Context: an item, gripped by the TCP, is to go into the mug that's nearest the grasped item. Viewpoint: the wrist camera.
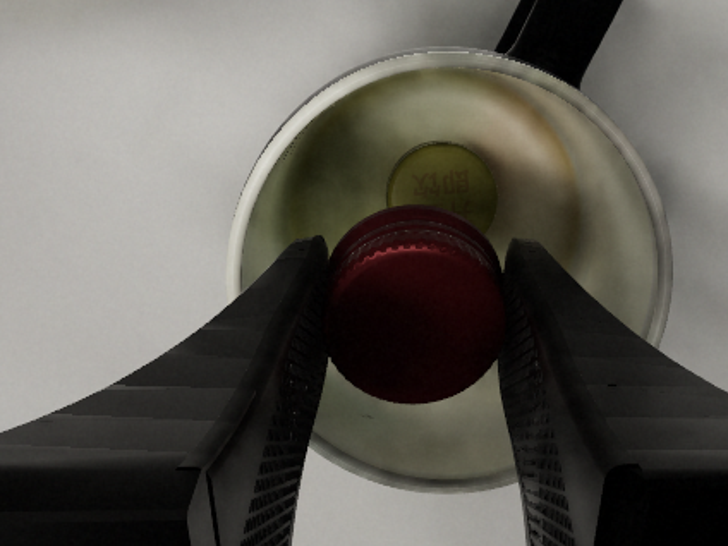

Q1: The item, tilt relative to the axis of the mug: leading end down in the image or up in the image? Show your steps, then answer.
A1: Leading end at x=414, y=287
10 mm back along its center line: x=414, y=317
If it were straight, that would be at x=414, y=303
The difference has a component of 14.9 px down in the image
At about 6.22 px/mm, that's 14.9 / 6.22 = 2.4 mm
Its tail end leans asin(2.4 / 10) = 14° that way, so its leading end points up in the image
=> up

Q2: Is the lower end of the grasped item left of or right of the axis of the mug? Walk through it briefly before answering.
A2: Leading end at x=414, y=287, mug at x=453, y=279
Gap along the axis ≈ 5.1 mm
Pushed straight in, it lands at x=414, y=280
Its miss has a component of 39.8 px left
Scale that way ≈ 5.6 px/mm
Offset = 39.8 / 5.6 = 7.1 mm
=> left
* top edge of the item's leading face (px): x=413, y=204
